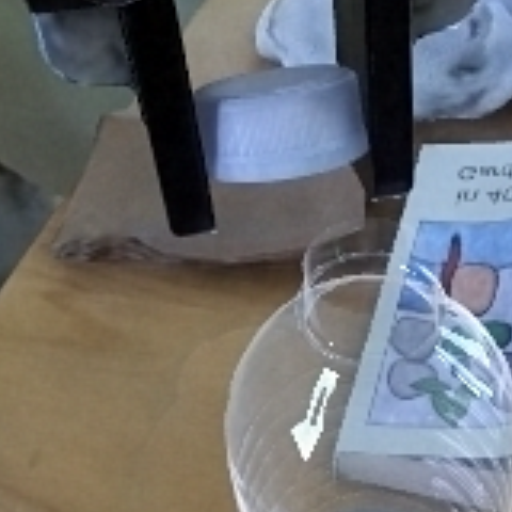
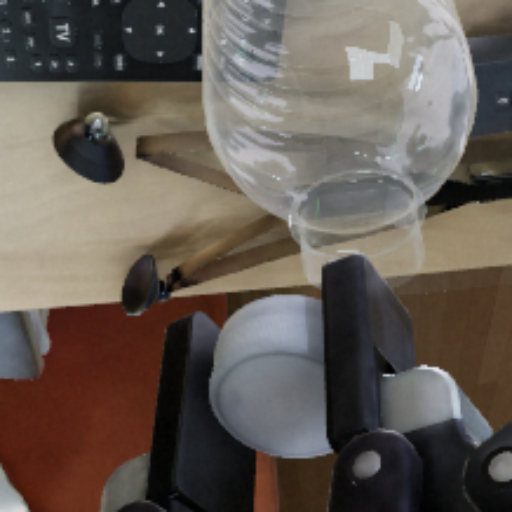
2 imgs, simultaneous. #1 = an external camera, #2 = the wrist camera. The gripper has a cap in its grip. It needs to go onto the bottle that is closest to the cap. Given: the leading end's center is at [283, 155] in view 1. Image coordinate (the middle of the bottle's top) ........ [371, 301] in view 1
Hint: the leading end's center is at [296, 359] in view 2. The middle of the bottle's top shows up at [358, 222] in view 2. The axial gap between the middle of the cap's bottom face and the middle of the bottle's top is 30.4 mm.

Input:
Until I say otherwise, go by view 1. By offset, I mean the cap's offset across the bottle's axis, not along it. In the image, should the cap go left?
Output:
No
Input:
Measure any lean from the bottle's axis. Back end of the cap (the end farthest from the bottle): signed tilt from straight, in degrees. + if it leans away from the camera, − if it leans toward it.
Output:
22°
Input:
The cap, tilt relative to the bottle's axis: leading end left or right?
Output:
right
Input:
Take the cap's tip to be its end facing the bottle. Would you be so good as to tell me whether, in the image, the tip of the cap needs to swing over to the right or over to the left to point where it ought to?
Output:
It needs to swing 4° over to the left.
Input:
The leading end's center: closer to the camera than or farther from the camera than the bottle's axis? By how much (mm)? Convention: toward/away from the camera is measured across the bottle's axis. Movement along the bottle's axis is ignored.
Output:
5 mm farther
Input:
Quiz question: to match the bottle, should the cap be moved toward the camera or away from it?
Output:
Toward it
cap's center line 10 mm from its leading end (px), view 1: [274, 93]
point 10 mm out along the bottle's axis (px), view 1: [370, 261]
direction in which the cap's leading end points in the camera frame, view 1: [0.13, 0.93, 0.33]
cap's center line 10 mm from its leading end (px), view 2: [289, 397]
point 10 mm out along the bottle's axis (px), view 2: [364, 262]
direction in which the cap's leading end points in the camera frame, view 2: [0.10, -0.54, 0.84]
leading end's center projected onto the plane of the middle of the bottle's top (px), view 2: [285, 224]
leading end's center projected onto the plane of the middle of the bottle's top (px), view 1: [296, 285]
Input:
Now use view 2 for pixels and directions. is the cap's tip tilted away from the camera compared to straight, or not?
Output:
yes
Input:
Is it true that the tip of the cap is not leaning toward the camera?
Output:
Yes
